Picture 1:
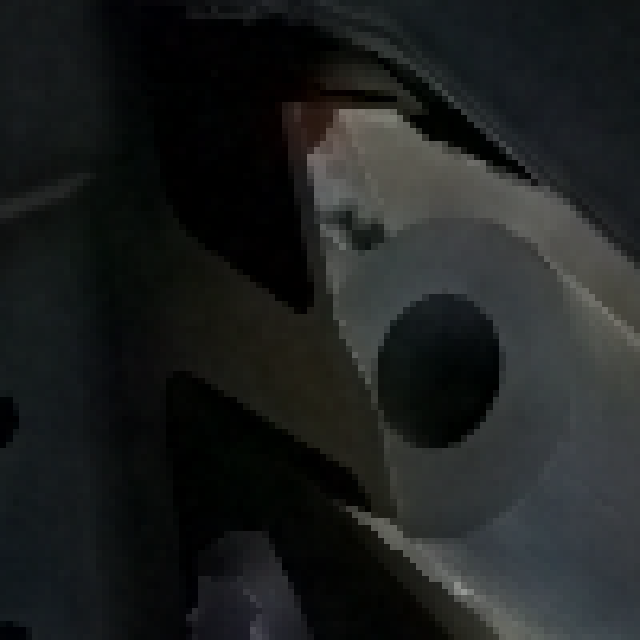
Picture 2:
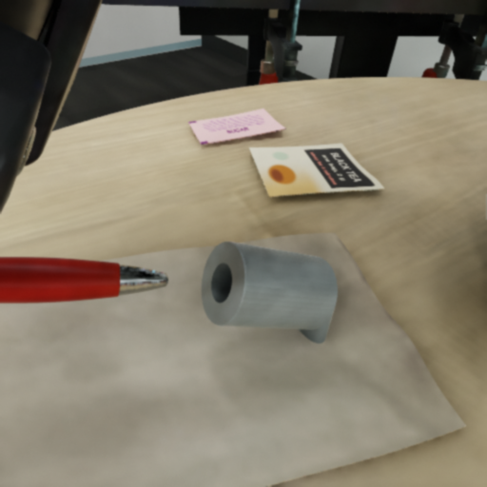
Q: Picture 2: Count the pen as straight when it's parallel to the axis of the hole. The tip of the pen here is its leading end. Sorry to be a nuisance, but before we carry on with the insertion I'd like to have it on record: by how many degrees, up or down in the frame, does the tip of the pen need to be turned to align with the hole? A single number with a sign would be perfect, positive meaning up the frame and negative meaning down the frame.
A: -6°
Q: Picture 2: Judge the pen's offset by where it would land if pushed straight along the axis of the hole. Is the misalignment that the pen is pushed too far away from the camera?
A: Yes
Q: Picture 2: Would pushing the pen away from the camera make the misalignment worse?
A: Yes
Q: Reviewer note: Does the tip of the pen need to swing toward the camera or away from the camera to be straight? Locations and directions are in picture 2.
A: The tip needs to swing 12° away from the camera.
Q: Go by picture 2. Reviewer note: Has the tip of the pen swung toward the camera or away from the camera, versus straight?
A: The tip has swung 12° toward the camera.
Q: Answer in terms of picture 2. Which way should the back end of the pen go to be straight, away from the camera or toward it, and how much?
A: Toward the camera, 12 degrees.
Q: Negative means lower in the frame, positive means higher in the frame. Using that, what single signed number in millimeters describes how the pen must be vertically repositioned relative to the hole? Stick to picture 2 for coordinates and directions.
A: +0.8 mm
